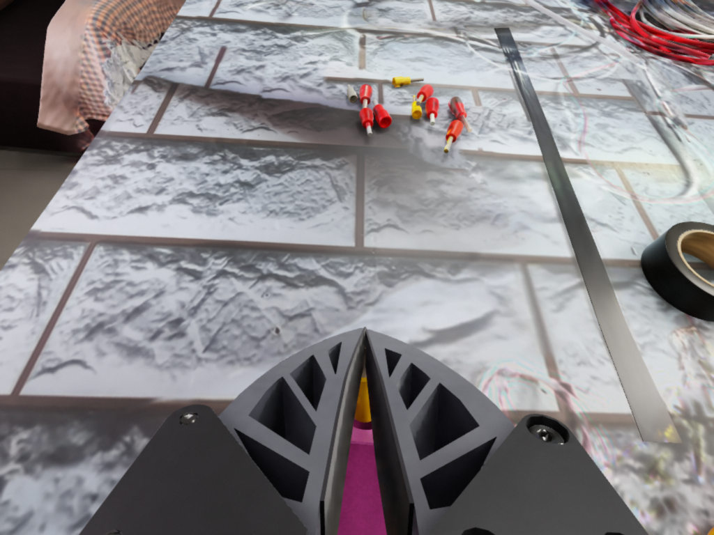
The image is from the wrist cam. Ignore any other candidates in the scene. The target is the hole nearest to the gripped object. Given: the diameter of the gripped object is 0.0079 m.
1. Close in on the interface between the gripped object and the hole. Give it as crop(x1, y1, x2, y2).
crop(300, 330, 420, 450)
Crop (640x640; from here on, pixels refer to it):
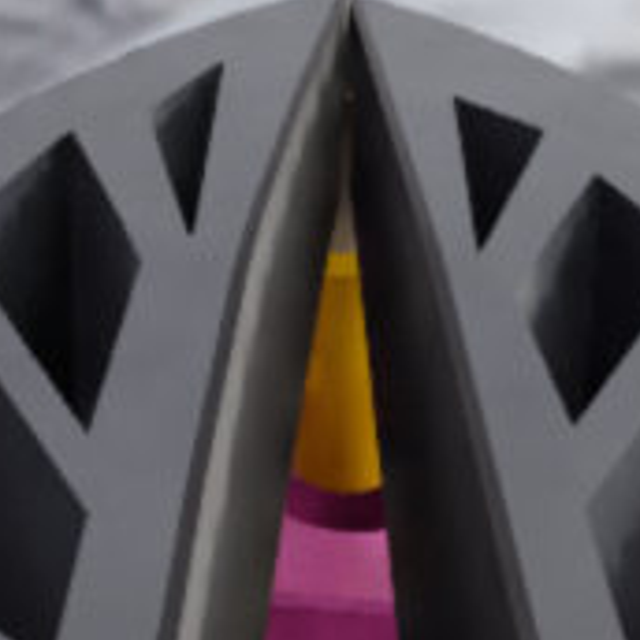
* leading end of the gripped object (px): (347, 451)
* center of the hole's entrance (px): (336, 503)
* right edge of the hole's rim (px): (407, 514)
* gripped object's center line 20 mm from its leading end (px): (341, 184)
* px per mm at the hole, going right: 15.7
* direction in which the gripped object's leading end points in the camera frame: [0.03, 0.95, 0.31]
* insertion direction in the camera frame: [-0.12, 0.99, -0.06]
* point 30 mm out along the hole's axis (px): (391, 32)
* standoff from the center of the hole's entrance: 2.7 mm
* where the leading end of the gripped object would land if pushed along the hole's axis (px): (342, 493)
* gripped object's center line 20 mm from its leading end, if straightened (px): (383, 141)
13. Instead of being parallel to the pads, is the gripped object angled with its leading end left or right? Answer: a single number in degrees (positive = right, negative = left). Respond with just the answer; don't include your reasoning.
2
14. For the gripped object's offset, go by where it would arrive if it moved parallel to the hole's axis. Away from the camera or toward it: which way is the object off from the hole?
away
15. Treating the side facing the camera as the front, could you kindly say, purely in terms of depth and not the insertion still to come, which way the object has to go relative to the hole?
Toward the front
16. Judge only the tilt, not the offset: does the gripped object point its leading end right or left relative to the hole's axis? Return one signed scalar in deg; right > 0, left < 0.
7
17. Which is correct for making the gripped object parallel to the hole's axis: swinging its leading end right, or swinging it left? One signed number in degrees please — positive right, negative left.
-7
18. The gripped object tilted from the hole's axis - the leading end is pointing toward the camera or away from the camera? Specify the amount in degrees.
away, 22 degrees
